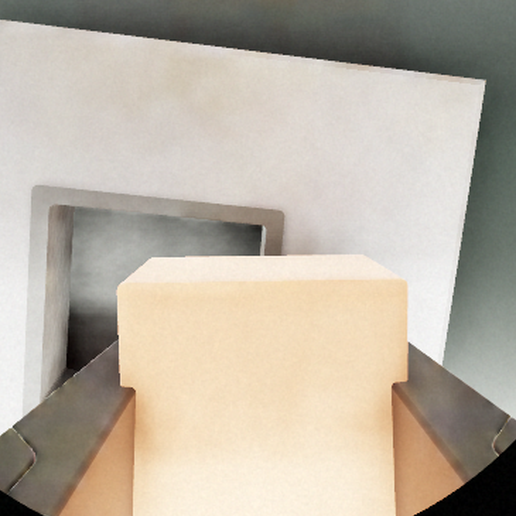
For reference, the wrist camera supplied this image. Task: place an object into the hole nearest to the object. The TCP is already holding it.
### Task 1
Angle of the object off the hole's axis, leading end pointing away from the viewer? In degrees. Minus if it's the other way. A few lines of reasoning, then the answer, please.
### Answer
If it were straight, the object would be seen about 18° from end-on
It's seen about 12° from end-on
Its back end leans 18 - 12 = 6° toward the viewer, so its leading end points away from the viewer
Answer: +6

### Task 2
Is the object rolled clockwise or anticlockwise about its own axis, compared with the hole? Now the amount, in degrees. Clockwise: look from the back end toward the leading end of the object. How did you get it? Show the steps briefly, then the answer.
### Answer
Across its leading end, its midline runs from (151, 364) to (367, 358)
Matched to the hole, that would run from (152, 352) to (366, 370)
So it's rolled about 6° anticlockwise
Answer: 6° anticlockwise

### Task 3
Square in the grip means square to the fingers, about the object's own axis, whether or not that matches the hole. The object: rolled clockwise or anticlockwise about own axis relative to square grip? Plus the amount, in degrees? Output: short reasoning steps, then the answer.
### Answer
Across its leading end, its midline runs from (151, 364) to (367, 358)
Square in the fingers, that would run from (151, 363) to (367, 359)
So it's rolled about 1° anticlockwise
Answer: 1° anticlockwise

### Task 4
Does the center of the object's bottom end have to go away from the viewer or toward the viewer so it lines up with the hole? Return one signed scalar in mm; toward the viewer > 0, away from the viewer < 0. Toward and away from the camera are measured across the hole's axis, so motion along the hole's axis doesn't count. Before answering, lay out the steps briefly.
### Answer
Leading end at (260, 361), hole at (152, 318)
Gap along the axis ≈ 8.4 mm
Pushed straight in, it lands at (260, 346)
Its miss has a component of 10.1 px away from the viewer
Scale that way ≈ 5.59 px/mm
Offset = 10.1 / 5.59 = 1.8 mm
Answer: +1.8

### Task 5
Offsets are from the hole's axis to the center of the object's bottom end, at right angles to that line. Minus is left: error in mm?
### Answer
19.0 mm

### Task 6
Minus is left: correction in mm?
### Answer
-19.0 mm
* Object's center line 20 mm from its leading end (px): (264, 392)
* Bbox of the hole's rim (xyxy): [39, 203, 267, 423]
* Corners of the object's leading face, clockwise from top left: (148, 257), (367, 254), (366, 460), (155, 468)
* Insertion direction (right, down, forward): [-0.08, -0.22, 0.97]
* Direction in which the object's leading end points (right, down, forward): [-0.09, -0.12, 0.99]
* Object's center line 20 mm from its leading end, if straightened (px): (262, 405)
